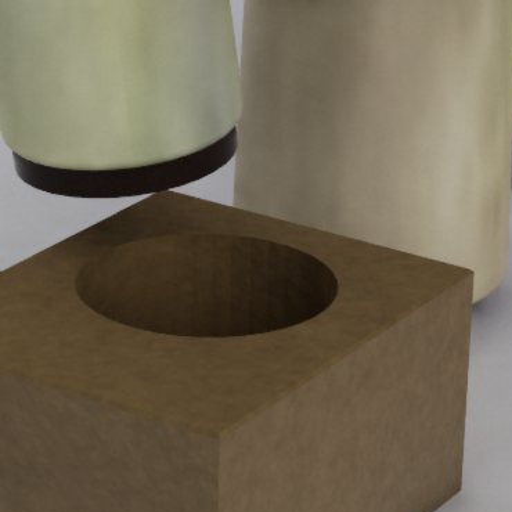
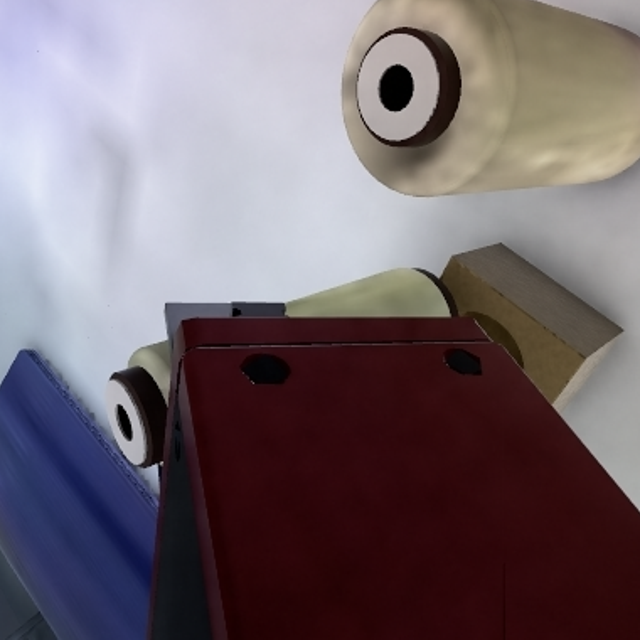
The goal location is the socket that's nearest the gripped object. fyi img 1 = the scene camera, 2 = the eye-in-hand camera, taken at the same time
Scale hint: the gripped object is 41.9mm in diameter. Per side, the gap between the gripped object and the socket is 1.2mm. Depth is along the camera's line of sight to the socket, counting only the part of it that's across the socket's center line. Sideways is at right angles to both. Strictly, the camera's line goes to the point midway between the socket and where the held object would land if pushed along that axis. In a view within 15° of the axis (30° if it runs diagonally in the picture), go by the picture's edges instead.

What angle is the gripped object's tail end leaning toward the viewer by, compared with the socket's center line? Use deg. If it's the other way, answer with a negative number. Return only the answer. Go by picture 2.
-7
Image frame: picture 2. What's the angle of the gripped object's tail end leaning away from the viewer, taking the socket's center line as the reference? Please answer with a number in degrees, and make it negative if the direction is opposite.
7
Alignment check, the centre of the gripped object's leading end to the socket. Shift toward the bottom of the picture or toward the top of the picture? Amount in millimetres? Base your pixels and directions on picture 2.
down, 26 mm
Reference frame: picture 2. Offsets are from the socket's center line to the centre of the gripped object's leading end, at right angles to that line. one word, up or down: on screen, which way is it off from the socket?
up
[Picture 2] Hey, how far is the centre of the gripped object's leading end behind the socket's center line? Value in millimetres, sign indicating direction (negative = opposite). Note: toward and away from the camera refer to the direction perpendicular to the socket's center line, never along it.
3
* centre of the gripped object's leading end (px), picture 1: (126, 153)
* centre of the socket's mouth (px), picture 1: (207, 283)
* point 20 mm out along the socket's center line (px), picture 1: (209, 172)
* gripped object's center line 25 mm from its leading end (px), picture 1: (109, 17)
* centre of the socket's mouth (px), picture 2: (473, 364)
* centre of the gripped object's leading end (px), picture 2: (420, 316)
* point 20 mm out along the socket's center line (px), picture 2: (447, 378)
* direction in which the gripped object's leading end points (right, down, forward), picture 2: [0.72, -0.22, 0.66]
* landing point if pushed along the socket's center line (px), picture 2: (441, 308)
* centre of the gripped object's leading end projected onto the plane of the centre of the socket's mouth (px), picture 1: (126, 231)
